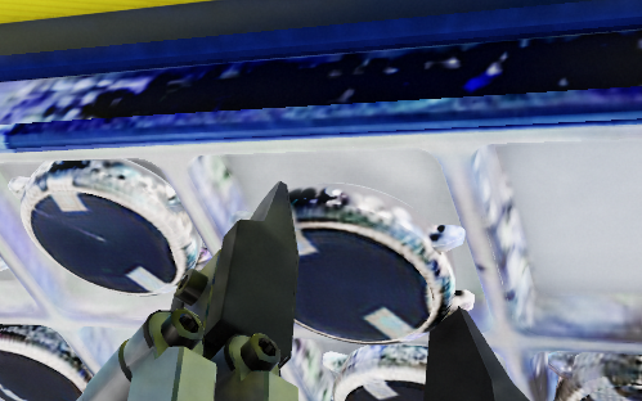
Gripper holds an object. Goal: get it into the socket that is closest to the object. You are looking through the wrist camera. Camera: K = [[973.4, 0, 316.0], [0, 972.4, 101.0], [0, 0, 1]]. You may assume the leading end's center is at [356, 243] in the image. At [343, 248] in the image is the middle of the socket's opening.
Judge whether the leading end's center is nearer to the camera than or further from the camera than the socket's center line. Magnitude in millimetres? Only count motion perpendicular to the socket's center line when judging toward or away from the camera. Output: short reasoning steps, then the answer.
Leading end at [356, 243], socket at [343, 248]
Gap along the axis ≈ 0.8 mm
Pushed straight in, it lands at [357, 241]
Its miss has a component of 11.3 px nearer to the camera
Scale that way ≈ 2.73 px/mm
Offset = 11.3 / 2.73 = 4.1 mm
So: Nearer, 4.1 mm
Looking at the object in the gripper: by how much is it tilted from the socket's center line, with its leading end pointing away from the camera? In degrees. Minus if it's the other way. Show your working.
If it were straight, the object would be seen about 54° from end-on
It's seen about 52° from end-on
Its tail end leans 54 - 52 = 2° nearer to the camera, so its leading end points further from the camera
So: 2
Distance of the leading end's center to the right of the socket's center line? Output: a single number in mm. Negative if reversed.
2.4
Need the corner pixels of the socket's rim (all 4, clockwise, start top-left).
[178, 155], [436, 147], [497, 335], [272, 325]
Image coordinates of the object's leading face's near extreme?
[375, 183]
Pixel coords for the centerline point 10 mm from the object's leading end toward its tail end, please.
[345, 280]
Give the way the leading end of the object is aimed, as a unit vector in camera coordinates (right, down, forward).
[0.25, -0.67, 0.70]
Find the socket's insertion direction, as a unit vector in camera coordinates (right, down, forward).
[0.26, -0.67, 0.69]
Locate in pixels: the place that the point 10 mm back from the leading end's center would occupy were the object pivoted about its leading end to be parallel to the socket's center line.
[344, 280]
